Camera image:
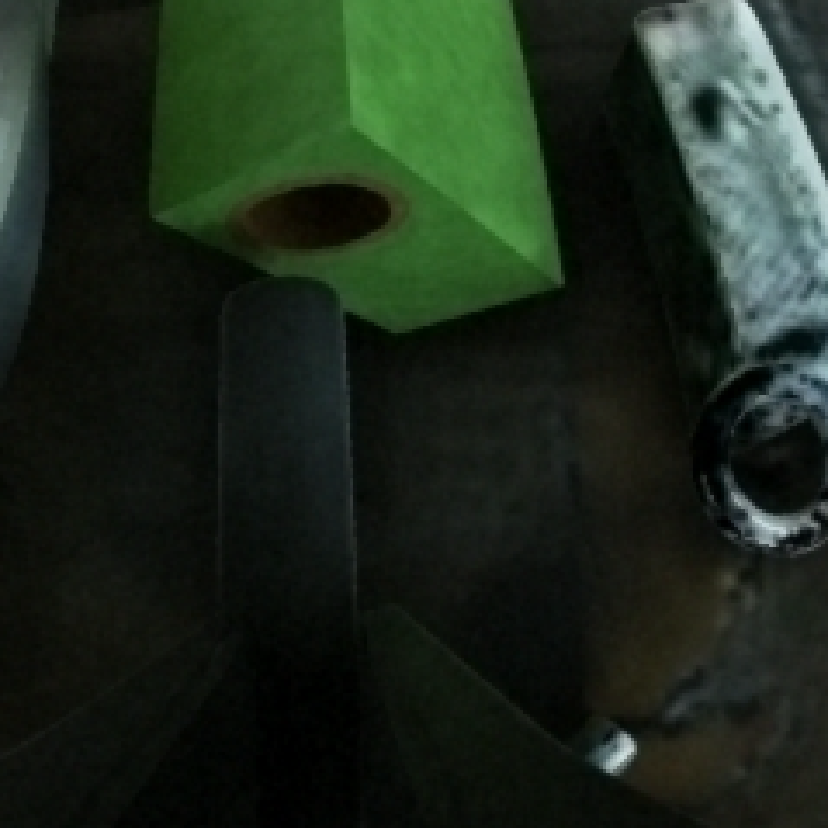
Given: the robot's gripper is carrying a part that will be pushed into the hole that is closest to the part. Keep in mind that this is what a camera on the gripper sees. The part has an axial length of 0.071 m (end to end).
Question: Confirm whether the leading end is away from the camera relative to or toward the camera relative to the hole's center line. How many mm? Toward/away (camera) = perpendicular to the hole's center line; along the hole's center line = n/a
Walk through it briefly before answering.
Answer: Leading end at (281, 291), hole at (317, 219)
Gap along the axis ≈ 5.8 mm
Pushed straight in, it lands at (280, 235)
Its miss has a component of 14.9 px away from the camera
Scale that way ≈ 4.95 px/mm
Offset = 14.9 / 4.95 = 3.0 mm
Answer: Away, 3.0 mm
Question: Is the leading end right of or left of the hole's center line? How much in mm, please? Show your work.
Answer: Leading end at (281, 291), hole at (317, 219)
Gap along the axis ≈ 5.8 mm
Pushed straight in, it lands at (280, 235)
Its miss has a component of 37.2 px left
Scale that way ≈ 10.73 px/mm
Offset = 37.2 / 10.73 = 3.5 mm
Answer: Left, 3.5 mm
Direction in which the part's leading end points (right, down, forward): [-0.01, -0.94, 0.35]
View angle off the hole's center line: 62°
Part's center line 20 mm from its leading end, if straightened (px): (285, 507)
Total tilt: 0°
